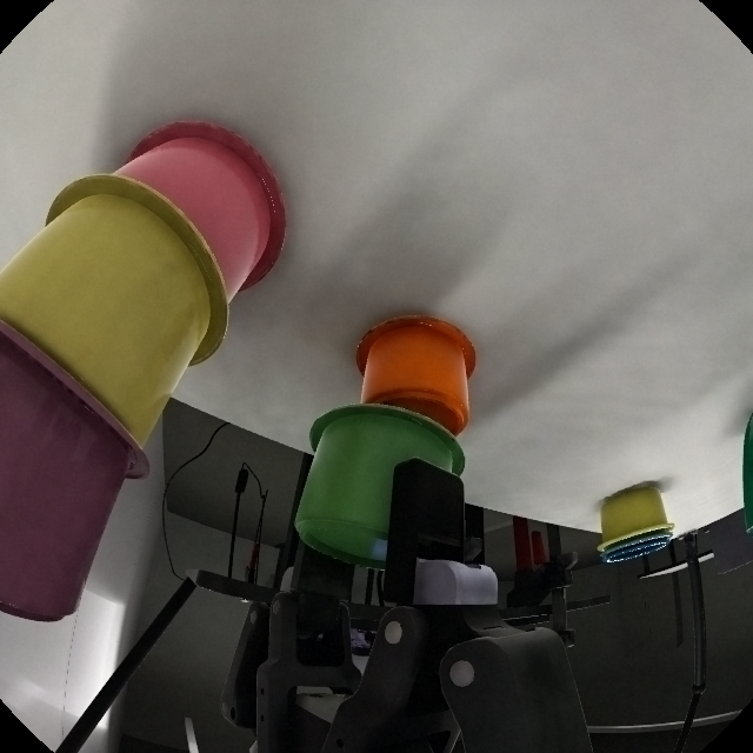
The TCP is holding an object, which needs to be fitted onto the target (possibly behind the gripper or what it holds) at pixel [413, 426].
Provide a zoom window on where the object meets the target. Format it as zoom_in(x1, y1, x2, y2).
zoom_in(270, 330, 550, 610)
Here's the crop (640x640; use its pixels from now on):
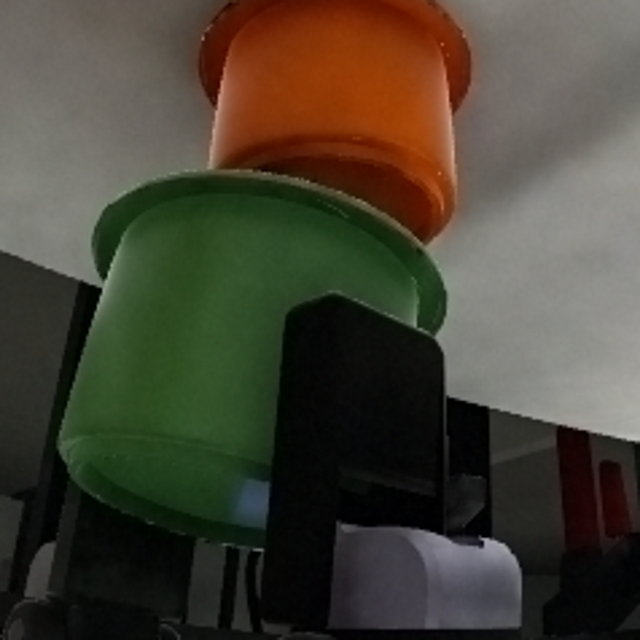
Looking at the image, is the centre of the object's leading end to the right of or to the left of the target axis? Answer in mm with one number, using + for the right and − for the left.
-9.3
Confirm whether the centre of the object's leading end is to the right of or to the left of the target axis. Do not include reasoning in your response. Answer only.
Left
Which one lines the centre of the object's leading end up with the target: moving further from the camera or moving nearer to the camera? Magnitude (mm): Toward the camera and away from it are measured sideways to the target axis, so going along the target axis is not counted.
0.7 mm further
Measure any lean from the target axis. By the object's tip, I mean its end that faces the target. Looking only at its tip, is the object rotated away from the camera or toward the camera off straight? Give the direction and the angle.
Away from the camera, 5°
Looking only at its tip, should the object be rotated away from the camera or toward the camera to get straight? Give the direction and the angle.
Toward the camera, 5°
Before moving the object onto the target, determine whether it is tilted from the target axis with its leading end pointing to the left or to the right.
Right
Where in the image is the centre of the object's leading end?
[267, 282]
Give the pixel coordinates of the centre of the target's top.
[330, 221]
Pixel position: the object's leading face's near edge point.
[270, 166]
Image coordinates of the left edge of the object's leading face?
[98, 251]
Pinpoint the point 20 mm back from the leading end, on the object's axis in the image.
[239, 399]
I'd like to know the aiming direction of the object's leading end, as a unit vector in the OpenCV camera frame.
[0.21, -0.70, 0.69]
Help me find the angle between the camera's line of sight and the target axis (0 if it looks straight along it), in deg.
58
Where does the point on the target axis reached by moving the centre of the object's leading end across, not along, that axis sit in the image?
[327, 288]
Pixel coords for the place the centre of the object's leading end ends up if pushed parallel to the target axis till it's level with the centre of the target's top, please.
[273, 215]
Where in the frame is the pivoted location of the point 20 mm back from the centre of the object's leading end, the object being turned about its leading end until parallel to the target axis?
[255, 406]
